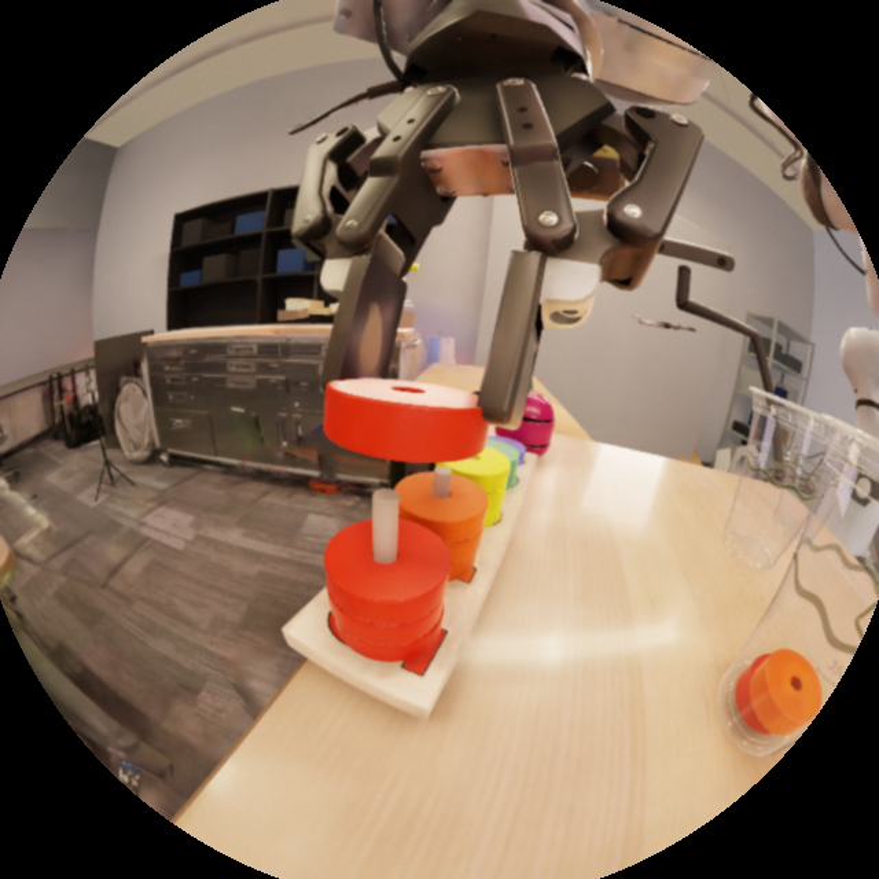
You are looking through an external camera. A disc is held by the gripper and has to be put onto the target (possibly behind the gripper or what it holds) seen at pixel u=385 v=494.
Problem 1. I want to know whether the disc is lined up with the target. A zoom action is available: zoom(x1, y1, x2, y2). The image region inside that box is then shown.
zoom(310, 270, 570, 530)
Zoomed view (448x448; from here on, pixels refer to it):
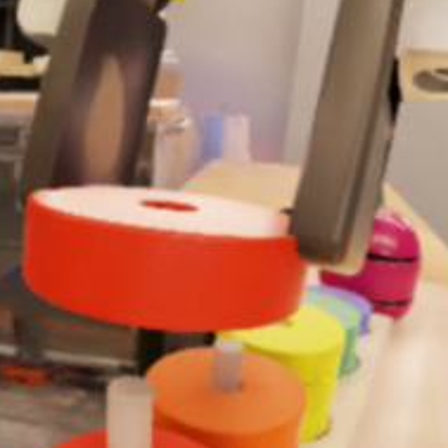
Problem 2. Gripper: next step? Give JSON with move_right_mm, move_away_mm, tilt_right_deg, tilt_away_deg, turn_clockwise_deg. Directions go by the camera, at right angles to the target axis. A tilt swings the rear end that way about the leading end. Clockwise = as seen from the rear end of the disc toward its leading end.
{"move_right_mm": -3.8, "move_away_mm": 1.5, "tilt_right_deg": -3, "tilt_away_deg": -5, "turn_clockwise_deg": 0}
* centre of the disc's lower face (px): [162, 282]
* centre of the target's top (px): [130, 386]
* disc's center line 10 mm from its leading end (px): [171, 207]
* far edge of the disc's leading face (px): [161, 252]
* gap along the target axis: 17.1 mm
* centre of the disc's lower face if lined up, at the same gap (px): [134, 277]
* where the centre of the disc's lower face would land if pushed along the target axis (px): [156, 392]
